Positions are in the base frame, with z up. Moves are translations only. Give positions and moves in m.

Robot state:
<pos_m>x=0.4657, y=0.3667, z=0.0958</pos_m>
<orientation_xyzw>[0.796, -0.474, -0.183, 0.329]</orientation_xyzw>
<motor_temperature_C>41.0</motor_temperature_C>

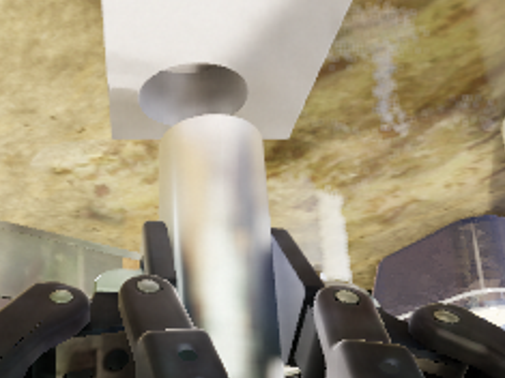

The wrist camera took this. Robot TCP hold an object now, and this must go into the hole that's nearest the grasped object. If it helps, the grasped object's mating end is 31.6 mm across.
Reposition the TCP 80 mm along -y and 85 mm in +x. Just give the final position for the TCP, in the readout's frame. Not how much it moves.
x=0.5507, y=0.2867, z=0.0958

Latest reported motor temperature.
41.0 C
